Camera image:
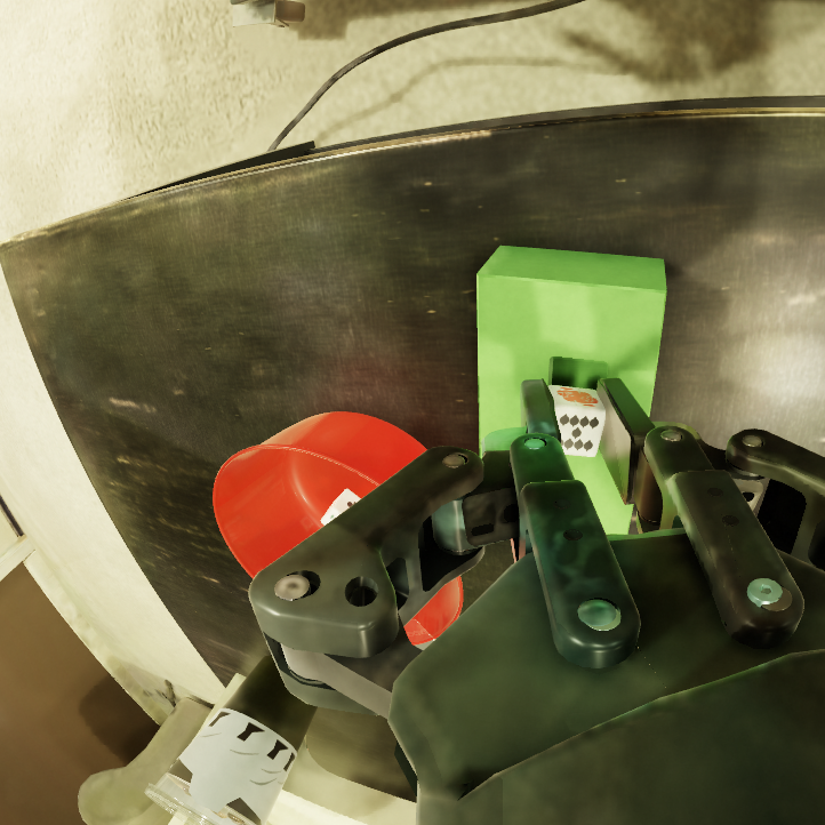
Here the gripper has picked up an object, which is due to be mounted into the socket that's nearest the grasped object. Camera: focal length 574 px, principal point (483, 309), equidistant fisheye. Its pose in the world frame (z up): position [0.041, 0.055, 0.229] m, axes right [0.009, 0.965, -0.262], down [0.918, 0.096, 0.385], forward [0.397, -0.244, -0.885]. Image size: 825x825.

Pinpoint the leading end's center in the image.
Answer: (567, 409)
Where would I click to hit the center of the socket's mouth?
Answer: (576, 384)
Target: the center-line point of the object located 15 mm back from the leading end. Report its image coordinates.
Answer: (575, 431)
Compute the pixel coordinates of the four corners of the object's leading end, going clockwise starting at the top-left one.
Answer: (546, 382), (597, 388), (586, 433), (537, 428)
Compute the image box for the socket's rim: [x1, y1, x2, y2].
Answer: [546, 355, 608, 412]
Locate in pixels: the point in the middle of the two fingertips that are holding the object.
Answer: (570, 408)
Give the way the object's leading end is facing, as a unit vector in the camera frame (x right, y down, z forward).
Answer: [-0.03, -0.27, 0.96]
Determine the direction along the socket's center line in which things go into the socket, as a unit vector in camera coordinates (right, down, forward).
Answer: [0.26, -0.39, 0.88]
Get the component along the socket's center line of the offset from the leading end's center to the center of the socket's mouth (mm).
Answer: 5.4 mm
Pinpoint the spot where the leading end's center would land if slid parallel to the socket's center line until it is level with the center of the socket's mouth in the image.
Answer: (569, 399)
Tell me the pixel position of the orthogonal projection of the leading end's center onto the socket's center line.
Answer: (574, 393)
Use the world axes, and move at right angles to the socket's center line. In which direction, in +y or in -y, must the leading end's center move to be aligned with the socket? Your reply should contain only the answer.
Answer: +y
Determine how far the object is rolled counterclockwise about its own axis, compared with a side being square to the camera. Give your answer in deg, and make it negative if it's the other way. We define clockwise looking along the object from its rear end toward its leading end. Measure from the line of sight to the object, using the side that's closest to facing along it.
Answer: -29
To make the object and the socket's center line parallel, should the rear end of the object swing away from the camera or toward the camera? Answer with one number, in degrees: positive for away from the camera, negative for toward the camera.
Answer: 10
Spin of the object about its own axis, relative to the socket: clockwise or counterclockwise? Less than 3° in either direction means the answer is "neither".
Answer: Clockwise
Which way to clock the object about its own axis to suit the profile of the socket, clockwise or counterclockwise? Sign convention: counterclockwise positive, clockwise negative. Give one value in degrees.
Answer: 8
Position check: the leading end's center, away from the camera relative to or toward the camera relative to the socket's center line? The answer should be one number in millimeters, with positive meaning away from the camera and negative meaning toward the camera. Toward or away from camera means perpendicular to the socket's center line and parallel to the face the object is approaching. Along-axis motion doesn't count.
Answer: 6.2
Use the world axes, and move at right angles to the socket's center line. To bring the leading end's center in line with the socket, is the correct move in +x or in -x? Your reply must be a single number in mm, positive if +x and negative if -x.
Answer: -6.0
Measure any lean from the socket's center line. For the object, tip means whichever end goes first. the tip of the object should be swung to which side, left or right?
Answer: right
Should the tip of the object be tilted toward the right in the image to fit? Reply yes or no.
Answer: yes
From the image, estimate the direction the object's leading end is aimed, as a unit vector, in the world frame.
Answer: [0.13, -0.29, -0.95]
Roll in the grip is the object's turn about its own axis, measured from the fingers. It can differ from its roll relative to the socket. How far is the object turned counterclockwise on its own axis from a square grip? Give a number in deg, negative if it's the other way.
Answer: -8
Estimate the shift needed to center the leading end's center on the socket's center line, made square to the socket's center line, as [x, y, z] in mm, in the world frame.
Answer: [-6.0, 1.9, 0.0]
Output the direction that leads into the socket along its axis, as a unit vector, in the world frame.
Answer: [0.00, 0.00, -1.00]
